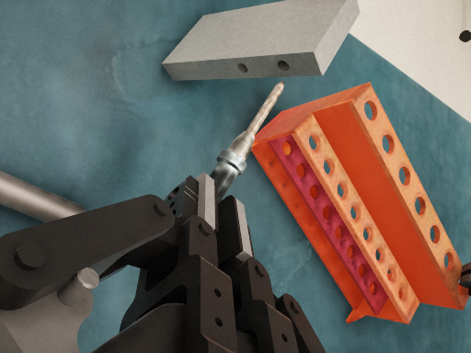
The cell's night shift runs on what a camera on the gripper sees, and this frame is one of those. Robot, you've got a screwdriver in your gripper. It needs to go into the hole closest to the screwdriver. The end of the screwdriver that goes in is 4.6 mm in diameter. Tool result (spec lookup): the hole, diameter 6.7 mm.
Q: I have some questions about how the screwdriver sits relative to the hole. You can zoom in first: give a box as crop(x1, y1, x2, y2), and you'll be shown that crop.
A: crop(220, 40, 320, 140)
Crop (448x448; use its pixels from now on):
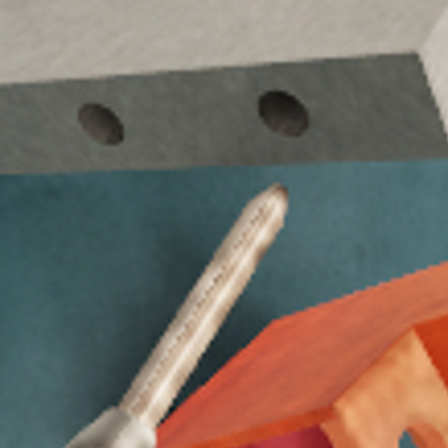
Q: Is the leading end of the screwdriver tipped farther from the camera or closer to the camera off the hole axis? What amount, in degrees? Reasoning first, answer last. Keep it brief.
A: Leading end at (280, 189)
30 mm back along its center line: (149, 397)
If it were straight, that would be at (157, 382)
The difference has a component of 19.3 px farther from the camera
At about 5.09 px/mm, that's 19.3 / 5.09 = 3.8 mm
Its tail end leans asin(3.8 / 30) = 7° that way, so its leading end points closer to the camera
=> Closer, 7°
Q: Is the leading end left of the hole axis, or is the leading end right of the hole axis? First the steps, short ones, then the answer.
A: Leading end at (280, 189), hole at (283, 114)
Gap along the axis ≈ 9.4 mm
Pushed straight in, it lands at (316, 134)
Its miss has a component of 38.5 px right
Scale that way ≈ 8.74 px/mm
Offset = 38.5 / 8.74 = 4.4 mm
=> Right
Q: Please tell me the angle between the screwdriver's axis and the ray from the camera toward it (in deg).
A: 58°
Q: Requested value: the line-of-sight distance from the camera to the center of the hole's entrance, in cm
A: 20.9 cm
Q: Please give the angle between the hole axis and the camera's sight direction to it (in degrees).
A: 48°
